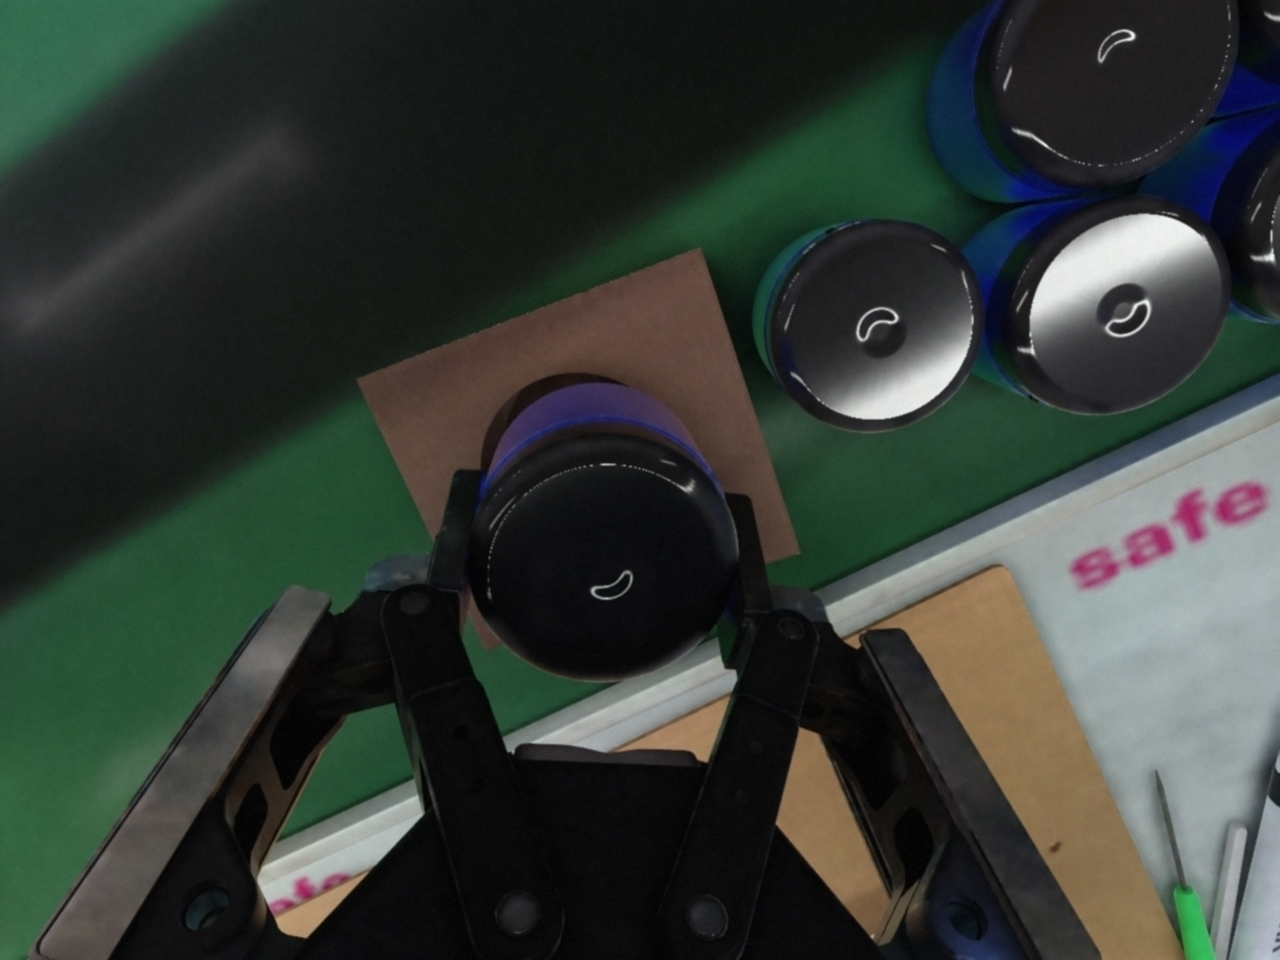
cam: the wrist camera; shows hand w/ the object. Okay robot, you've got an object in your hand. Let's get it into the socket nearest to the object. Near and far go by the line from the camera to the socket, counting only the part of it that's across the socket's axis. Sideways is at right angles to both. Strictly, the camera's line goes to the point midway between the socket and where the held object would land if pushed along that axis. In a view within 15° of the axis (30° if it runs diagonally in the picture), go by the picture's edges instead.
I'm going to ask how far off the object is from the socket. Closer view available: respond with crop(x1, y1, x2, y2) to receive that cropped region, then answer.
crop(440, 200, 870, 630)
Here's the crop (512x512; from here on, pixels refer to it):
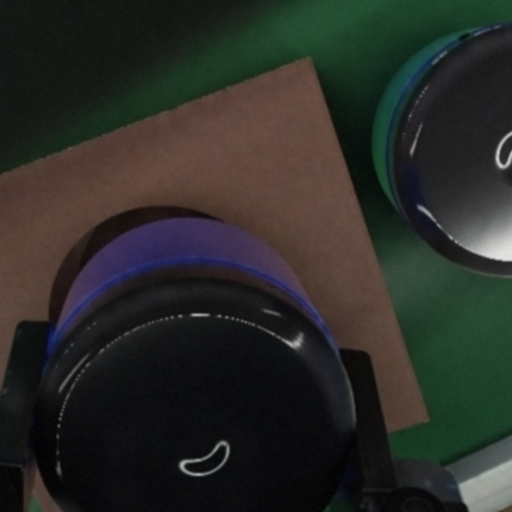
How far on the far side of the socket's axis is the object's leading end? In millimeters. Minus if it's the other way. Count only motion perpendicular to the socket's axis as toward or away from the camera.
-3.2
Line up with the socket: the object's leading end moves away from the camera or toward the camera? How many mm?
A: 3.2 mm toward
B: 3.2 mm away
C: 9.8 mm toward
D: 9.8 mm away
B
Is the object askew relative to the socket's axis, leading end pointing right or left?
left
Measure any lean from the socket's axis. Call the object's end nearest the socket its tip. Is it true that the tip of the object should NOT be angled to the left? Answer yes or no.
yes
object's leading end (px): (187, 342)
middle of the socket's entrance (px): (166, 324)
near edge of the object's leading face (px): (235, 225)
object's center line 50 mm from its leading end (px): (196, 436)
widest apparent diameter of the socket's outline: 240 px
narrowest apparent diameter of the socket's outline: 225 px
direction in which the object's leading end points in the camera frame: [-0.09, -0.33, 0.94]
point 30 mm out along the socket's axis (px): (148, 364)
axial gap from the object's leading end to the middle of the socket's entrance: 15.4 mm
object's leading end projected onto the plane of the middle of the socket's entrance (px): (194, 323)
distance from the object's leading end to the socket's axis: 7.1 mm
